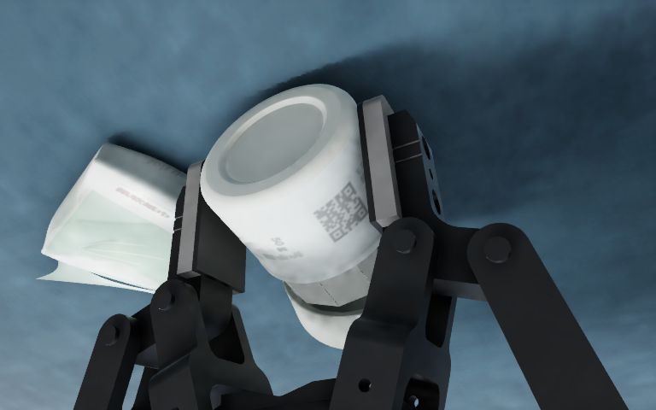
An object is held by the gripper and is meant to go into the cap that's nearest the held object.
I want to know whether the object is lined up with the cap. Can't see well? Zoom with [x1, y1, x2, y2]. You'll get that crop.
[150, 40, 460, 350]
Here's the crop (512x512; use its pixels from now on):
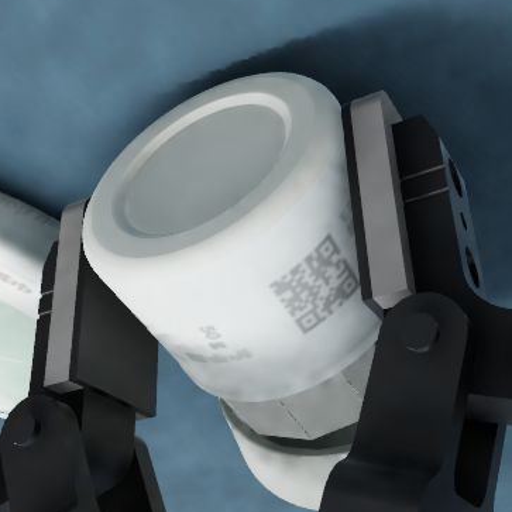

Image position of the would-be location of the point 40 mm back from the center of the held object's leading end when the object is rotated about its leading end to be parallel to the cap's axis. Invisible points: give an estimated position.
(260, 180)

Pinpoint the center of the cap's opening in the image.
(334, 353)

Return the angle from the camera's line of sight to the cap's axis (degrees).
45°

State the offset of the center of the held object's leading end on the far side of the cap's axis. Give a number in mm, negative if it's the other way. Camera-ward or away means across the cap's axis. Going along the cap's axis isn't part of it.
-1.7

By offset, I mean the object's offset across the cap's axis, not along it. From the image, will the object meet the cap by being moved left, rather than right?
No

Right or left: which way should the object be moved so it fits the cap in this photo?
right

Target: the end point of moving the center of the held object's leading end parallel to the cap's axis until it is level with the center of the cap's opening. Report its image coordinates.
(332, 360)

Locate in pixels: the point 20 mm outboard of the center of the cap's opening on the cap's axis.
(307, 284)

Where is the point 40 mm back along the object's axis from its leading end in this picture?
(225, 199)

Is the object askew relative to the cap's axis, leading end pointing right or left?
Right

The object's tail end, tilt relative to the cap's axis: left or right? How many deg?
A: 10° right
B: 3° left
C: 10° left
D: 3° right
C

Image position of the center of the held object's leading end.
(323, 338)

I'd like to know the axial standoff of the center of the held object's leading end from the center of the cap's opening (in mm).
6.7 mm

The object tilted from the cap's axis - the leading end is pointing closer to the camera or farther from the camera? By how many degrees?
Farther, 1°

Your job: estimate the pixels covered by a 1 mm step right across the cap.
4.8

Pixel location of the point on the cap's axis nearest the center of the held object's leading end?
(326, 331)

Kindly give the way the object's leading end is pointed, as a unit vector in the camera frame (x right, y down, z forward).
[0.44, 0.64, 0.63]

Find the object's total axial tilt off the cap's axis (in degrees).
10°
